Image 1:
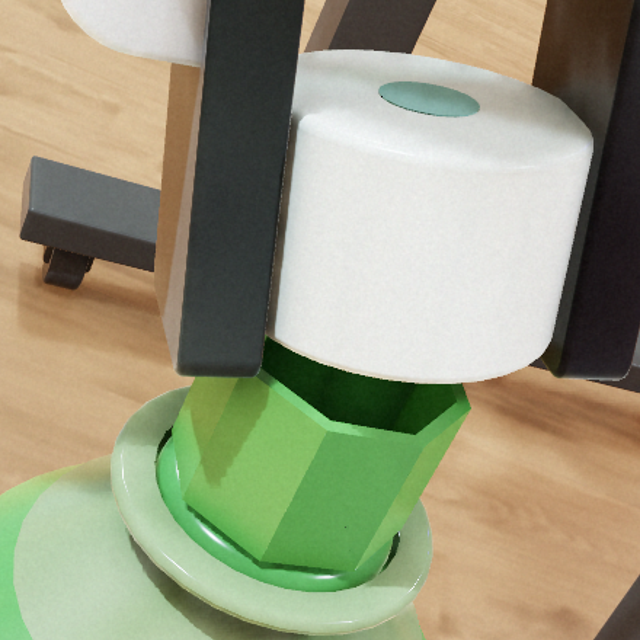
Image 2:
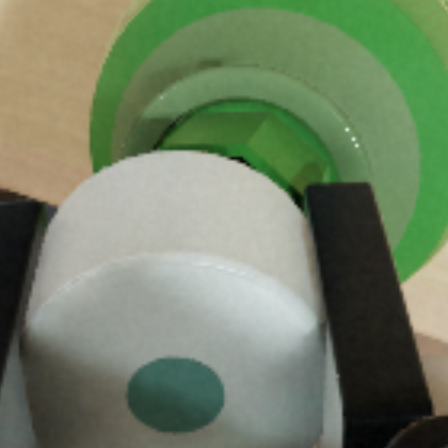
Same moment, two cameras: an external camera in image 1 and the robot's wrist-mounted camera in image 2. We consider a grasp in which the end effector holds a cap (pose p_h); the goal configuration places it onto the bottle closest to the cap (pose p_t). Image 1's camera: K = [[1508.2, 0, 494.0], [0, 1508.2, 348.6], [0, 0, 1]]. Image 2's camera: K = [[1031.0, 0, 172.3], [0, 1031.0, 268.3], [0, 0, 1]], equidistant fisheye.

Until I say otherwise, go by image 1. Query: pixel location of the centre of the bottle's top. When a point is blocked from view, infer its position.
(351,354)
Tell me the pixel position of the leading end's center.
(393,310)
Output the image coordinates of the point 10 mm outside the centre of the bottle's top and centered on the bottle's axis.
(393,272)
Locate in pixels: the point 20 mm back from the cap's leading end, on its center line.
(428,105)
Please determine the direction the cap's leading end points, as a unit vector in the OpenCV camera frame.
[-0.18, 0.89, 0.43]
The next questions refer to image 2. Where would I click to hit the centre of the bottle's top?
(211,245)
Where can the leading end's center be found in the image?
(179,272)
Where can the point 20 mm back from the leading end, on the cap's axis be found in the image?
(175,391)
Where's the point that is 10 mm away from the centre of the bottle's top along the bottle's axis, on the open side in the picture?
(190,278)
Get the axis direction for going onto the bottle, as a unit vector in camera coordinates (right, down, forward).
[0.25, -0.35, 0.90]
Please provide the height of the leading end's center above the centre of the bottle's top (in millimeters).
5.0 mm
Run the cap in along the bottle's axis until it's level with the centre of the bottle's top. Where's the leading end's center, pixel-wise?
(190,256)
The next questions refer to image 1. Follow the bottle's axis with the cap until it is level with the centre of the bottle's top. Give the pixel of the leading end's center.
(372,350)
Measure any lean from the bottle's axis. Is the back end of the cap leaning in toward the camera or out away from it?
away
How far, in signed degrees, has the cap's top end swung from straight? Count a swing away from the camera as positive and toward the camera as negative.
+6°
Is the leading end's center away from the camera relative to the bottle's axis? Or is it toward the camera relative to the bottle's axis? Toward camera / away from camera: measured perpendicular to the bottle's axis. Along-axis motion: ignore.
away
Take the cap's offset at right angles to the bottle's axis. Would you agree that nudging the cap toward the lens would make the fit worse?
No
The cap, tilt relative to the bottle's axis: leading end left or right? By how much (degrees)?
right, 16°
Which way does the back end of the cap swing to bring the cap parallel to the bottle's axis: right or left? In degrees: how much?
right, 16°
